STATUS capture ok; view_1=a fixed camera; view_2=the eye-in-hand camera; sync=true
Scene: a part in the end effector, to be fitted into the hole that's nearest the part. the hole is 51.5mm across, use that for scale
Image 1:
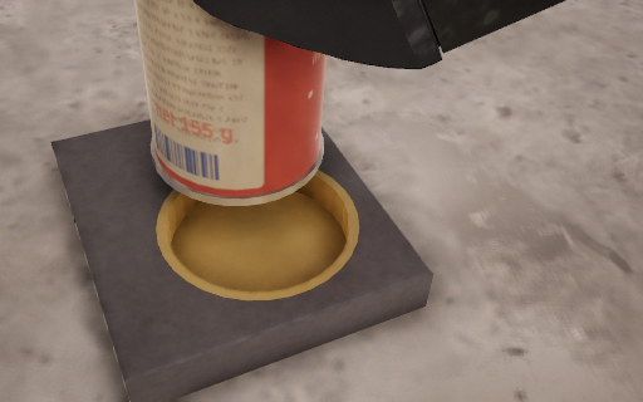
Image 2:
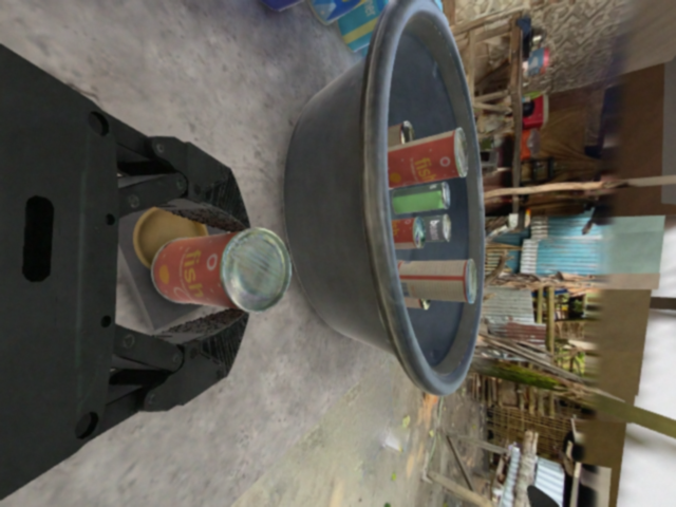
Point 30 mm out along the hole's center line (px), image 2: (195, 238)
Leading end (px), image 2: (187, 270)
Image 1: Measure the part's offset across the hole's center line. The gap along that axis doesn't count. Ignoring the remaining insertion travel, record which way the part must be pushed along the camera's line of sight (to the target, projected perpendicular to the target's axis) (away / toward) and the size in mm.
Toward, 23.5 mm
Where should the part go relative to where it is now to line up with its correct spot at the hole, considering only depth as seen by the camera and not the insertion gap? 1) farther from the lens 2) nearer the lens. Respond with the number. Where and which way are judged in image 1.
2
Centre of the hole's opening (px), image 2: (175, 240)
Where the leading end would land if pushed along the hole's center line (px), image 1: (239, 167)
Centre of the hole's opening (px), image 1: (258, 220)
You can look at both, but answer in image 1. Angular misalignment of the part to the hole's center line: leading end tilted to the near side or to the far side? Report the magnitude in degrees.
0°
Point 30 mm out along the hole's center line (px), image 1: (257, 137)
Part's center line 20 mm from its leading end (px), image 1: (236, 92)
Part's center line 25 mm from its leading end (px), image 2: (204, 270)
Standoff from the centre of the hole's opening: 7.8 mm
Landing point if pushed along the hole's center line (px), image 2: (181, 270)
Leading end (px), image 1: (238, 147)
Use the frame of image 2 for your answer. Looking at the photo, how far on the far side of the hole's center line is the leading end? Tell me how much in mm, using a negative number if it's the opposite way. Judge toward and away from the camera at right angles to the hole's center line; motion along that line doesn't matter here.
3.7
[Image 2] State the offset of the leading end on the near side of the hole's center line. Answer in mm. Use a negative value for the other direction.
-3.7
